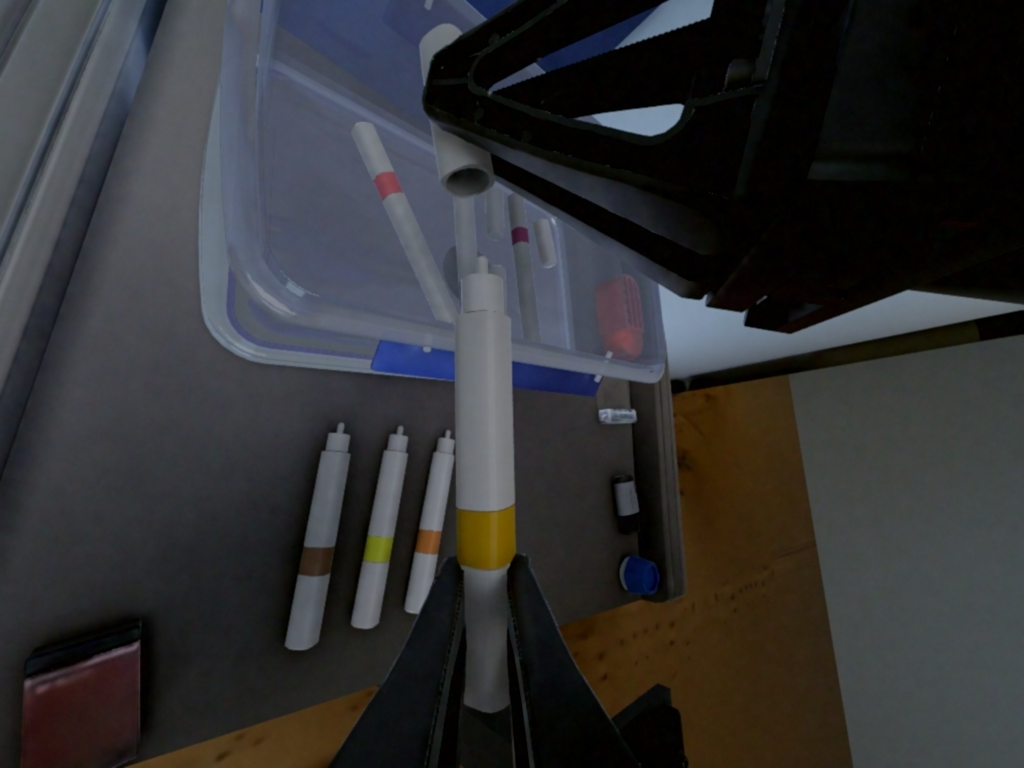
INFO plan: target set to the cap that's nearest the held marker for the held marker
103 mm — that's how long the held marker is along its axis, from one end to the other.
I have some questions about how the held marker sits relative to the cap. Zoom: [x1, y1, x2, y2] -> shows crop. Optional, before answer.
[320, 70, 640, 390]
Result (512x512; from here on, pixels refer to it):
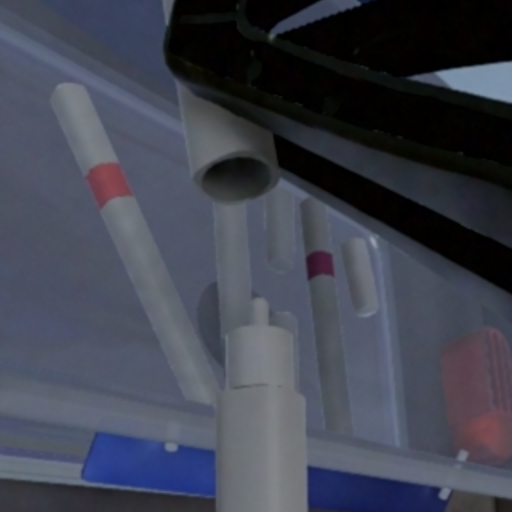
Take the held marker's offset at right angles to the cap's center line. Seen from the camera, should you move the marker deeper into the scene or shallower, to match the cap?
Shallower
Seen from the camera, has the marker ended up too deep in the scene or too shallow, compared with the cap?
Too deep
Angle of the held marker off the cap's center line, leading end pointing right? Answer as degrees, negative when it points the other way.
8
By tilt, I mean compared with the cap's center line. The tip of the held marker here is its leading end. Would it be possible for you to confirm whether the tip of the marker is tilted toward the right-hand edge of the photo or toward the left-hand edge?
It is tilted toward the right-hand edge.
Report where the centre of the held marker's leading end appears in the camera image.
(258, 297)
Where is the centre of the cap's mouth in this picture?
(236, 179)
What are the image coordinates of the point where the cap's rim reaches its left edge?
(201, 185)
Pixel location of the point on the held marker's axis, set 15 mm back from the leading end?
(260, 393)
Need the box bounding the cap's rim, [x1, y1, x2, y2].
[201, 156, 271, 200]
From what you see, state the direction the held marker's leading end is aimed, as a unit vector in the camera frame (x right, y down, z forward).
[-0.02, -1.00, 0.08]
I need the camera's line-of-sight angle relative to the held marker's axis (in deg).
67
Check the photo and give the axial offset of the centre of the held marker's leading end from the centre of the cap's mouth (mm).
19.0
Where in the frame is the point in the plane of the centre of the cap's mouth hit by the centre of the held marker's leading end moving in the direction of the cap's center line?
(239, 182)
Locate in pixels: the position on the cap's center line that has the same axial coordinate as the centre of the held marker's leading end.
(256, 296)
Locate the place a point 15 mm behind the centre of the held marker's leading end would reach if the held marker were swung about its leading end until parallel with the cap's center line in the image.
(274, 391)
